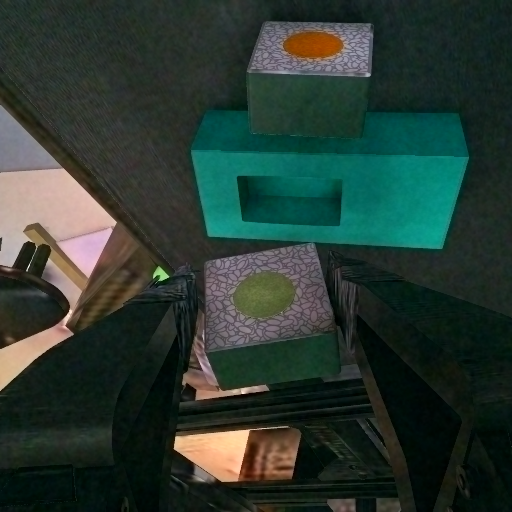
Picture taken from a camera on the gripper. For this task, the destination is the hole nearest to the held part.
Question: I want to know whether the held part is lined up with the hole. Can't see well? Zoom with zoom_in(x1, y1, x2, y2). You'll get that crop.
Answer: zoom_in(140, 140, 400, 400)
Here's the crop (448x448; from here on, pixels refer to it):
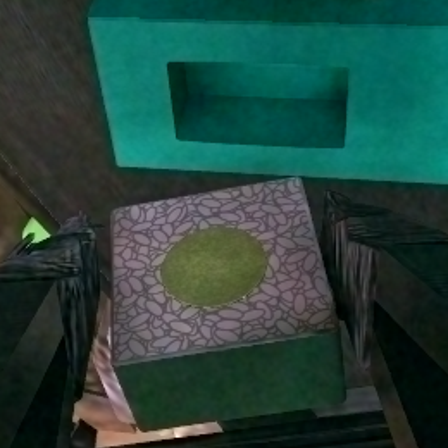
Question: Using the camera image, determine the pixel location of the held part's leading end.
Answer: (213, 227)
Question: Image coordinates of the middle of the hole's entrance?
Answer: (257, 106)
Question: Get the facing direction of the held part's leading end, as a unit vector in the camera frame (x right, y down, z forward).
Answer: [-0.07, -0.69, 0.72]
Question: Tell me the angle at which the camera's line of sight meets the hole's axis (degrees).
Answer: 41.0°
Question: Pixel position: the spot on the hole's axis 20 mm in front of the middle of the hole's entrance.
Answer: (247, 169)
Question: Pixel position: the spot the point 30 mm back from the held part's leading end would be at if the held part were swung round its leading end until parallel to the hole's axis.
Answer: (189, 357)
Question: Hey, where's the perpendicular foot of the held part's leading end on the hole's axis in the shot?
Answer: (239, 222)
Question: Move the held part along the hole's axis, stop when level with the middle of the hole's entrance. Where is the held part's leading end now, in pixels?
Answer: (234, 112)
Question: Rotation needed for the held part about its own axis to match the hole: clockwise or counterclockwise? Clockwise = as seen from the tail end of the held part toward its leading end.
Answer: clockwise
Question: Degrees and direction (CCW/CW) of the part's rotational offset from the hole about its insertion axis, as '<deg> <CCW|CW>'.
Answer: 5.7 CCW
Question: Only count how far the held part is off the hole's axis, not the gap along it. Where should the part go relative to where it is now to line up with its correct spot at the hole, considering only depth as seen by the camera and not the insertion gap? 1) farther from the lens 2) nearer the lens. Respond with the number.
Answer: 2
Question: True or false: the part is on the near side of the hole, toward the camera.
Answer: False
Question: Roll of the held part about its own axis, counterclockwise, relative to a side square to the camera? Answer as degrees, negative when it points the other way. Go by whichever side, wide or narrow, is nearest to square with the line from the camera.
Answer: 4.6
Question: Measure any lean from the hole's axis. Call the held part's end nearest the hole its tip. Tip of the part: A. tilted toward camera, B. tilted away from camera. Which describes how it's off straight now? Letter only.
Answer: B
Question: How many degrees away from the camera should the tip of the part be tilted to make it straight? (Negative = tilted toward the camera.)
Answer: -5.1°
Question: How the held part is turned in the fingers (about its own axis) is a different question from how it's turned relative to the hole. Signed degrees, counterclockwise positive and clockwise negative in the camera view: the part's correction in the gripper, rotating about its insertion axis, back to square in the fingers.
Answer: -8.2°
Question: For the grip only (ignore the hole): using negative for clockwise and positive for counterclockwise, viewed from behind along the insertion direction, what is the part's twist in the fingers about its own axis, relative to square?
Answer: 8.2°
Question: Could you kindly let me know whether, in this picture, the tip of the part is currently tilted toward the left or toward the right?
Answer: The tip is tilted toward the left.
